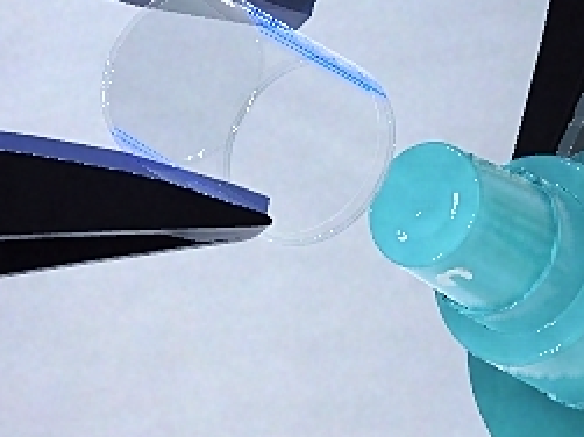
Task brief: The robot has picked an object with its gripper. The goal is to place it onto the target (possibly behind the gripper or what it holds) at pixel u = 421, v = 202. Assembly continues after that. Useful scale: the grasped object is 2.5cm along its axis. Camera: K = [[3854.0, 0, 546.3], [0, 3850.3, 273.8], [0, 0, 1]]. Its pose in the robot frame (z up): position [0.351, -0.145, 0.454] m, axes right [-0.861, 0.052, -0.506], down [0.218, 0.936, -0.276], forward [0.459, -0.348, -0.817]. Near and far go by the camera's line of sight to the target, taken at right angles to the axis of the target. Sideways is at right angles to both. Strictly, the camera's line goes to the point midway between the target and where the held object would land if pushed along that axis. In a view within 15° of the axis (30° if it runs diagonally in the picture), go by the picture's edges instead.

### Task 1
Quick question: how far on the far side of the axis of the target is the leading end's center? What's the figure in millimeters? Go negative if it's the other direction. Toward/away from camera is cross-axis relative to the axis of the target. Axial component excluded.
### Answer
-2.8
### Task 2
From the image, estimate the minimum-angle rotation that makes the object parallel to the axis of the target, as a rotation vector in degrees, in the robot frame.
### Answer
[1, 3, 0]
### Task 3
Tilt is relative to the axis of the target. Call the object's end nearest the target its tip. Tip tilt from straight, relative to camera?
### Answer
3° away from the camera.
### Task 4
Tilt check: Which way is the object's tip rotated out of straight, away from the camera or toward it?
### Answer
The tip is rotated 3° away from the camera.
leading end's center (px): (309, 151)
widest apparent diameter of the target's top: 133 px
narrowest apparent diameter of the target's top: 105 px
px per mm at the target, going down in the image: 9.1
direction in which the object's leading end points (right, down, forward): [0.46, 0.27, 0.85]
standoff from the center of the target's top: 24.8 mm
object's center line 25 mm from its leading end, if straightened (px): (168, 74)
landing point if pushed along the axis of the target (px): (435, 219)
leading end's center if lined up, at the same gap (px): (294, 133)
